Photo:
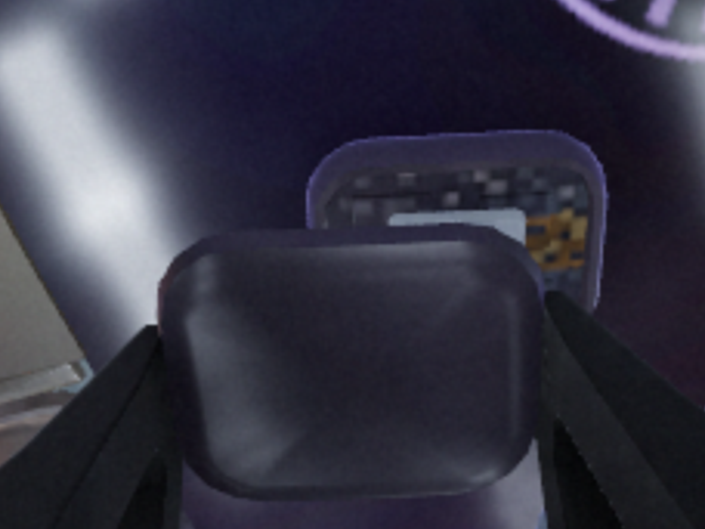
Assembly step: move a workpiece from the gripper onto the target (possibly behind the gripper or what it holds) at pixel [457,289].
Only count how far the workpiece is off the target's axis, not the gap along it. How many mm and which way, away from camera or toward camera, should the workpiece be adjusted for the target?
14 mm away from the camera.

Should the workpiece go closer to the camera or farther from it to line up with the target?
Farther

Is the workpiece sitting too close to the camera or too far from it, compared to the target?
Too close

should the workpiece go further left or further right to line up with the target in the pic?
further right

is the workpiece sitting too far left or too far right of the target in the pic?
too far left

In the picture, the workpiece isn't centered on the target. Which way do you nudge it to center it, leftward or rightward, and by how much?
Rightward, 14 mm

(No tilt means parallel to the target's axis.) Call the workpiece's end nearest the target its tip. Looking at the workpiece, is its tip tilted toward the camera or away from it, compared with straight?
away

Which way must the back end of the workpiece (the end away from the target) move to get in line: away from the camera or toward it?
Away from the camera
